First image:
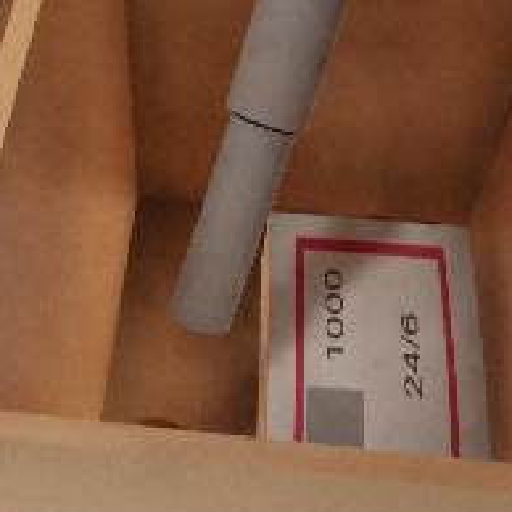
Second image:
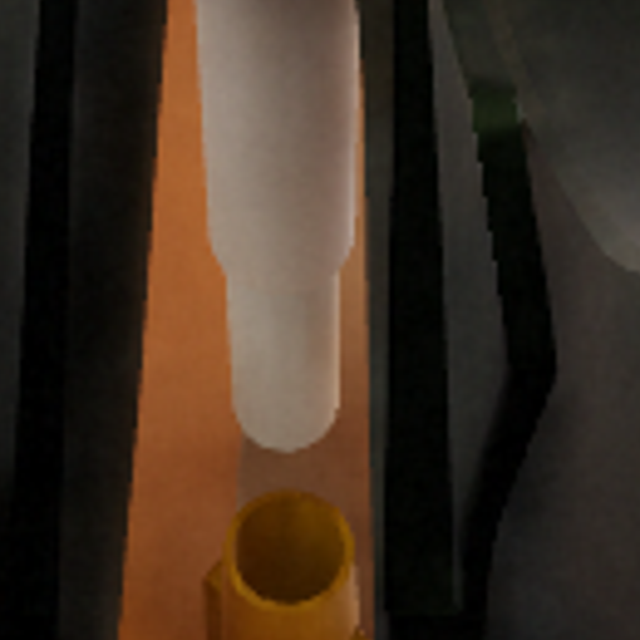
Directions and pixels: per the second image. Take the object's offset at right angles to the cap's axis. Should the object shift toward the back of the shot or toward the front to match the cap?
Toward the front
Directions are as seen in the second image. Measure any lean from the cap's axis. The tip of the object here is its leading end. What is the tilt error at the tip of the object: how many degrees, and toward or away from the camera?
9° away from the camera
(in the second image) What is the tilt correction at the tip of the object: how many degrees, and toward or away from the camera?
9° toward the camera
